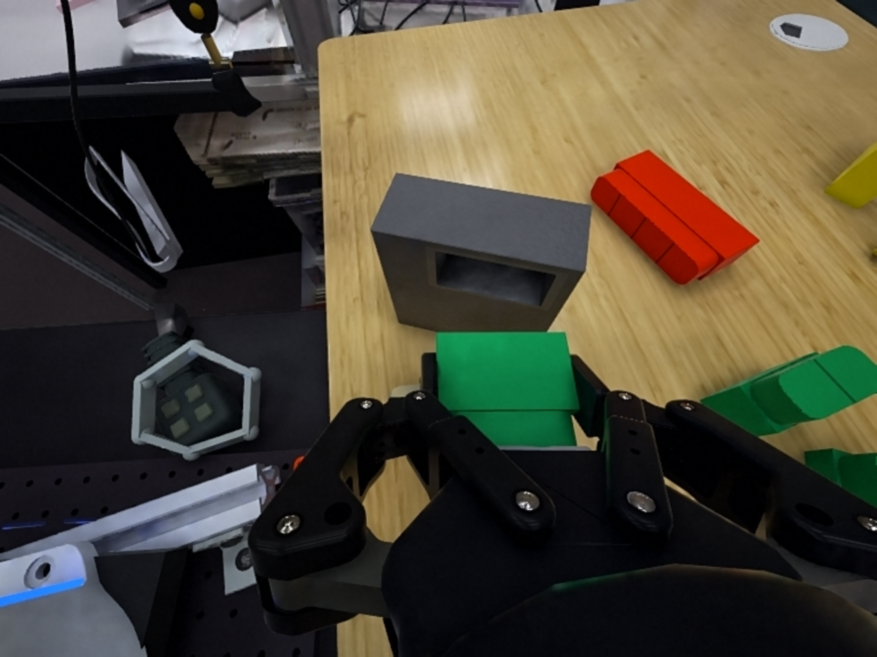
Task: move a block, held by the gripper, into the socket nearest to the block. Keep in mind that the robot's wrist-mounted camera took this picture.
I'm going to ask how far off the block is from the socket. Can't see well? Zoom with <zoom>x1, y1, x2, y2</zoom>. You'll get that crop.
<zoom>370, 180, 690, 500</zoom>
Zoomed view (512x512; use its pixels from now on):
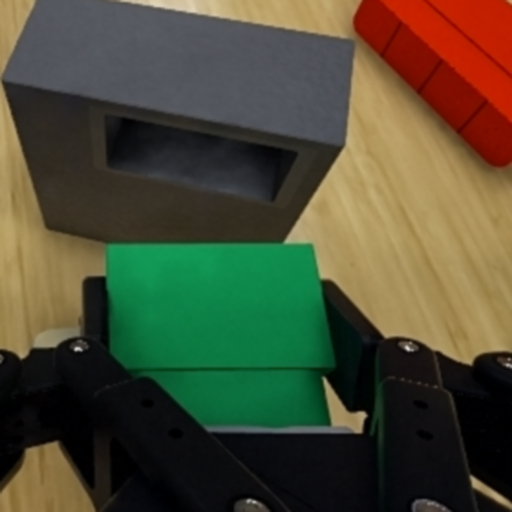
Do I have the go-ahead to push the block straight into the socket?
No. Tilt the block's rear end 15 deg left, pivoting on its leading end. Move the block 10 mm left and 3 mm towards the camera. Then slide it straight in.
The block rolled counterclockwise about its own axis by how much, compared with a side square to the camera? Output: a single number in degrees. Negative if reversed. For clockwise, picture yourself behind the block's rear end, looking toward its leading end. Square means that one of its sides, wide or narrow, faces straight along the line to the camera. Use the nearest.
-12
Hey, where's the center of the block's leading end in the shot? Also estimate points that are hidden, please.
(201, 264)
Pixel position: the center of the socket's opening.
(193, 160)
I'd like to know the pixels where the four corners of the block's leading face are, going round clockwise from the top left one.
(106, 243), (314, 243), (283, 282), (105, 283)
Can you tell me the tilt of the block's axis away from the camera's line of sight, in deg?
66 deg
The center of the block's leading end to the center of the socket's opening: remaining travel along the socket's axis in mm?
37 mm
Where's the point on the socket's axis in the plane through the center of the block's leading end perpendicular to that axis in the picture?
(171, 254)
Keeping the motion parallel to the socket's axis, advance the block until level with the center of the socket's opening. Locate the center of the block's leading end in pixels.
(221, 170)
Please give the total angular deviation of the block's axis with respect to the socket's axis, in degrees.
16 deg
